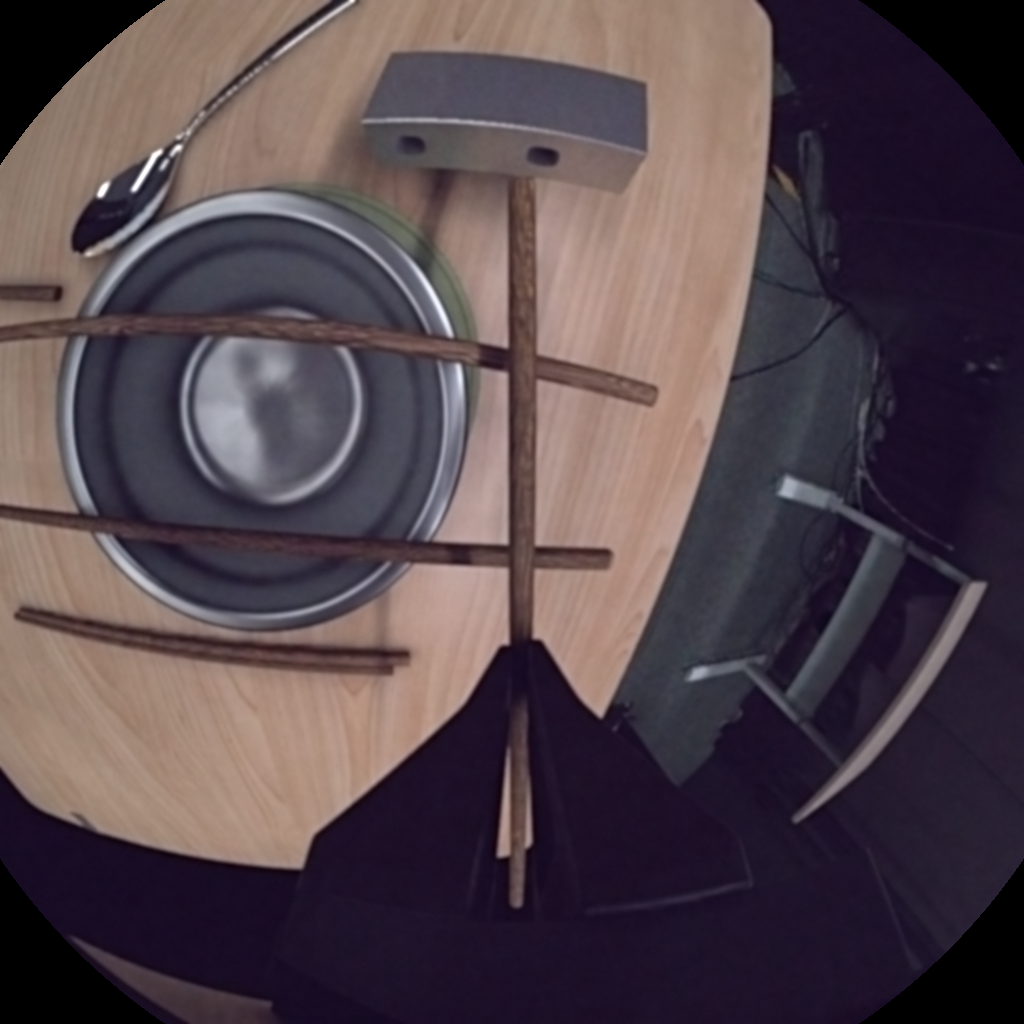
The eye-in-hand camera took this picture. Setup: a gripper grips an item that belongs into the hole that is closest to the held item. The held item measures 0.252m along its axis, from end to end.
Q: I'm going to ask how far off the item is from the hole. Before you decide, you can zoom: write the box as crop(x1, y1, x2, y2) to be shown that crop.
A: crop(440, 90, 620, 270)
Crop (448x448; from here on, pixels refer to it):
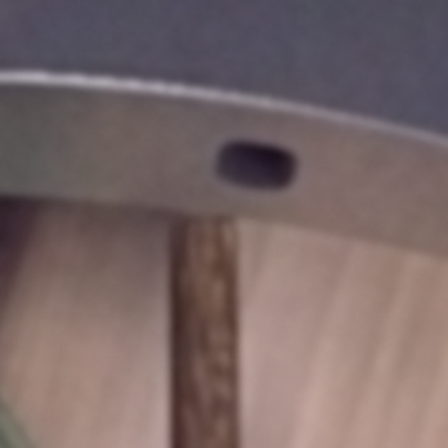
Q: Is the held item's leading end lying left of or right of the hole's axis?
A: Left
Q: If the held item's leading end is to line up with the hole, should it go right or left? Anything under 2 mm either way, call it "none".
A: Right
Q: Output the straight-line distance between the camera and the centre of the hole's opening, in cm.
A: 13.5 cm
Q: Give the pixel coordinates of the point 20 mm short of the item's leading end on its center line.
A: (203, 379)
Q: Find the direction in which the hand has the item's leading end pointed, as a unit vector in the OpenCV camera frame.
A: [0.00, -0.99, -0.13]
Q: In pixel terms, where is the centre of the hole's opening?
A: (256, 166)
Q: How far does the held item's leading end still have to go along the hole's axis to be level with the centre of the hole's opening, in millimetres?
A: 11.8 mm
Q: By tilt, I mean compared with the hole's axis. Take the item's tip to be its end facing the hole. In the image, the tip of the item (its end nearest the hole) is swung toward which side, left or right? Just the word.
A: left
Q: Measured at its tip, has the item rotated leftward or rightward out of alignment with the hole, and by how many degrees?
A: Leftward, 7°
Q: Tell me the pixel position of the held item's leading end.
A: (203, 232)
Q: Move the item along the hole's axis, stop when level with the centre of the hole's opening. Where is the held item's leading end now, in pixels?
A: (215, 157)
